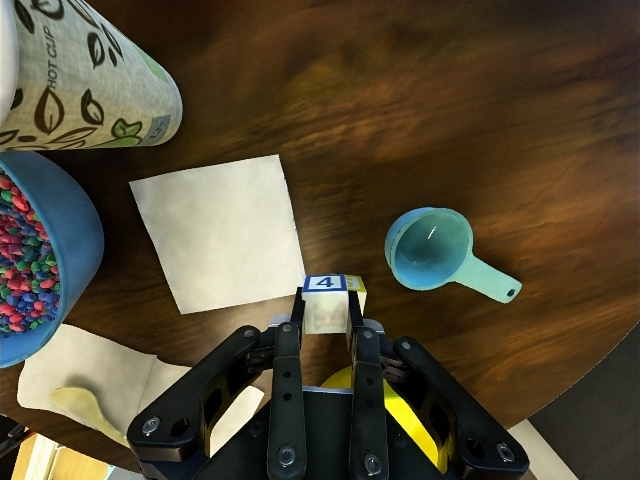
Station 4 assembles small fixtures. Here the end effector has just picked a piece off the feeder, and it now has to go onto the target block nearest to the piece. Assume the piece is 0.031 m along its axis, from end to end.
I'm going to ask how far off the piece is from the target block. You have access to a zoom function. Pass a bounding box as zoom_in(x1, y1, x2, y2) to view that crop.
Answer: zoom_in(230, 220, 360, 350)
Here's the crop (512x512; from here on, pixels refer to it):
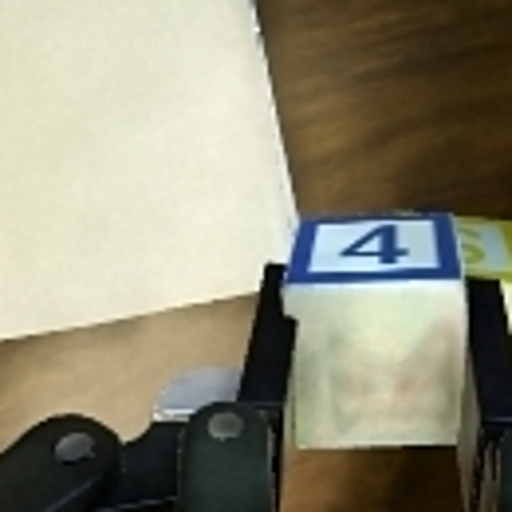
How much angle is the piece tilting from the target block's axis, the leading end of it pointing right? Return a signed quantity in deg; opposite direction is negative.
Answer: +1
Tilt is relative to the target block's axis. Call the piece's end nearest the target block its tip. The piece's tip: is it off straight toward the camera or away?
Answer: Away, by 5°.
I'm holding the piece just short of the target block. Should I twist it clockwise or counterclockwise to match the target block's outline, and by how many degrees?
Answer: Clockwise, 10 degrees.
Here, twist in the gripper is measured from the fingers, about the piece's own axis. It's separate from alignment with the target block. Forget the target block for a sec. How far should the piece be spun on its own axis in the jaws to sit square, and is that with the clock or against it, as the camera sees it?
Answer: 8 degrees with the clock
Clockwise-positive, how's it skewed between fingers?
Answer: -8°
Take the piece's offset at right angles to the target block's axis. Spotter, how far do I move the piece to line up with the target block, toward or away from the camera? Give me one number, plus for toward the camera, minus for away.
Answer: -16.2 mm
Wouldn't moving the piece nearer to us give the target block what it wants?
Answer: No
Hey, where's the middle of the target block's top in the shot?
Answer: (456,344)
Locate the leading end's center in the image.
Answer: (380,286)
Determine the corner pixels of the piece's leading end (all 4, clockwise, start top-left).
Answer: (298,217), (453,208), (460,353), (310,360)
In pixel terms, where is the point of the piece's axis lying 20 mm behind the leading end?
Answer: (380,335)
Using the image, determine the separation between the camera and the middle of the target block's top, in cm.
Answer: 19.8 cm
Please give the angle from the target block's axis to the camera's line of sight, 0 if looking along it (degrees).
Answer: 33
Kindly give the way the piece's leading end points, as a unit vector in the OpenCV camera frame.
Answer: [0.03, -0.21, 0.98]
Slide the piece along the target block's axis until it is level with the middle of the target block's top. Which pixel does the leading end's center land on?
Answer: (380,280)
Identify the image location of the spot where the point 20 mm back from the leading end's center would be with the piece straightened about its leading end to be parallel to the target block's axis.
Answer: (383,343)
